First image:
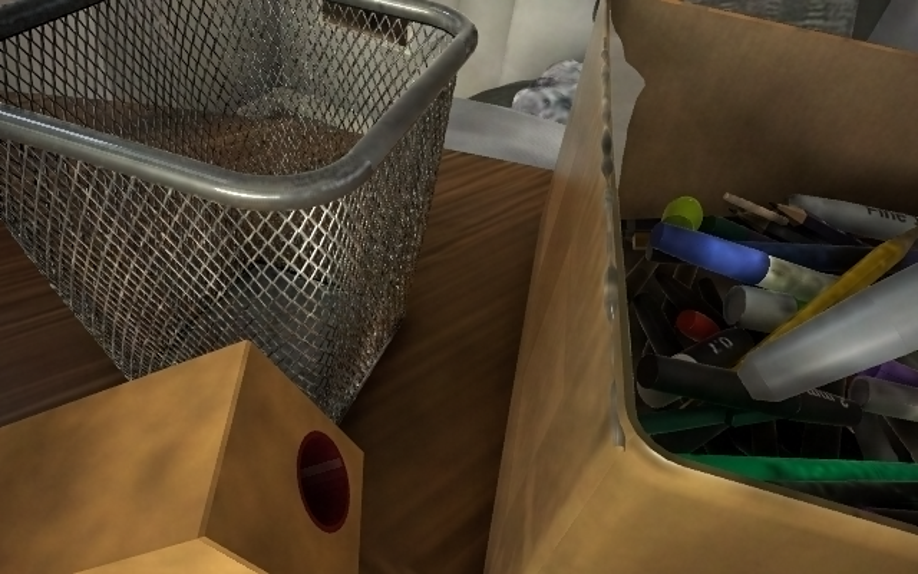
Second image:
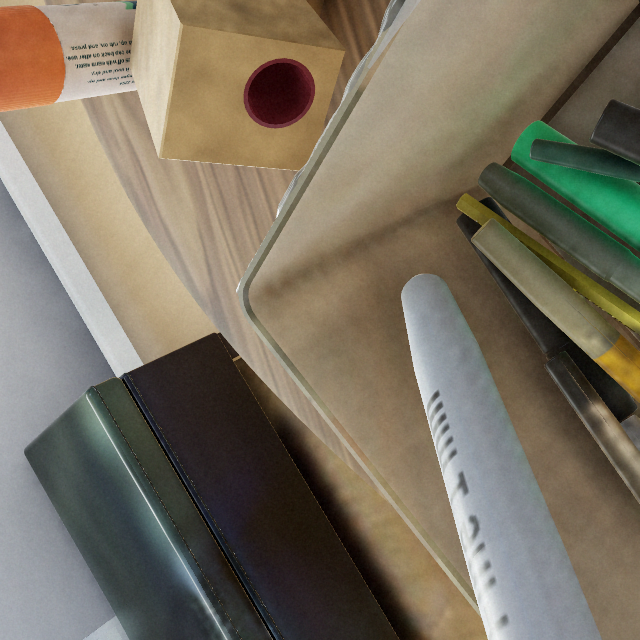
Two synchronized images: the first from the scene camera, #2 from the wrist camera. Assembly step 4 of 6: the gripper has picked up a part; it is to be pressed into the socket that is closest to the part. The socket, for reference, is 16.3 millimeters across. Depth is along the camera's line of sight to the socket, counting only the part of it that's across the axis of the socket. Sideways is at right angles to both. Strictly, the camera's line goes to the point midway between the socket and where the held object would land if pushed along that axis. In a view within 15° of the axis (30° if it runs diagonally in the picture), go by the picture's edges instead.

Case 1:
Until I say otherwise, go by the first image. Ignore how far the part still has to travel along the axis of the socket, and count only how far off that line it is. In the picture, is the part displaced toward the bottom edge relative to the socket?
Yes
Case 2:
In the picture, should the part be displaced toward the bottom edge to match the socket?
No
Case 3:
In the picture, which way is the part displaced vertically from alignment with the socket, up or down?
Down
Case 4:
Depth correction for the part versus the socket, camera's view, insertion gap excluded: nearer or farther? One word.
nearer
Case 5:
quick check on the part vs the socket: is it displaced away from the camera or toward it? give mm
away from the camera, 5 mm
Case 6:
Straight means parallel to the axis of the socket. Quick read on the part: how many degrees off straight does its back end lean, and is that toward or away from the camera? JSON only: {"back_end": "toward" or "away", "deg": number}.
{"back_end": "toward", "deg": 10}
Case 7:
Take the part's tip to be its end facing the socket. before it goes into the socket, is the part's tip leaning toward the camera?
no
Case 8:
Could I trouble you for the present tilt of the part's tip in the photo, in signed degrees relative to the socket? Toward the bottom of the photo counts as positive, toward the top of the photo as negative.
+9°
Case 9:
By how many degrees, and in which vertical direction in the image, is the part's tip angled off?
9° down
